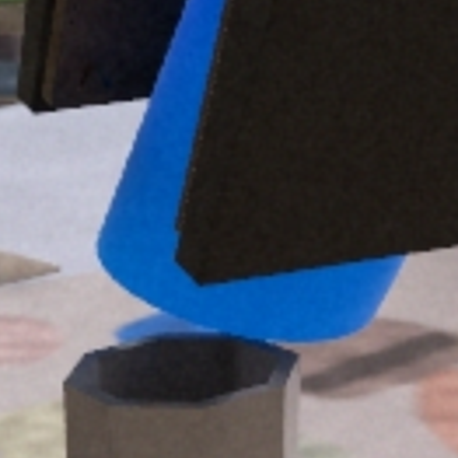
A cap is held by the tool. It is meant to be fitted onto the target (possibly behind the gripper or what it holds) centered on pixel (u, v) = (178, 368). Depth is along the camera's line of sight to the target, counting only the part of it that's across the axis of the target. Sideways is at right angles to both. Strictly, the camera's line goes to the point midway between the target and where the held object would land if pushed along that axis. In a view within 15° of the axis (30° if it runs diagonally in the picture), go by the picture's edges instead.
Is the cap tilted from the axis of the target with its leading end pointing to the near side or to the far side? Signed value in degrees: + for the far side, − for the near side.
7
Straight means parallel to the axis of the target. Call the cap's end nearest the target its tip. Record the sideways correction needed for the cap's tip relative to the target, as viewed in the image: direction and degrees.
Right, 20°
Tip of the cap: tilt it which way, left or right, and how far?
20° to the right
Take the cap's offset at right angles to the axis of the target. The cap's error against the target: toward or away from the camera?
Away
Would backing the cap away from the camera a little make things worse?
Yes
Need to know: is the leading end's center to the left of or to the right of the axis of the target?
right
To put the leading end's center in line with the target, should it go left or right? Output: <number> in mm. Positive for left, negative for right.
4
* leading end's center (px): [231, 275]
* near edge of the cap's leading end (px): [226, 335]
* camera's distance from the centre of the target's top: 14.8 cm
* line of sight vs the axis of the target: 68°
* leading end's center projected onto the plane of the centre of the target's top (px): [230, 324]
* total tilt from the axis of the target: 21°
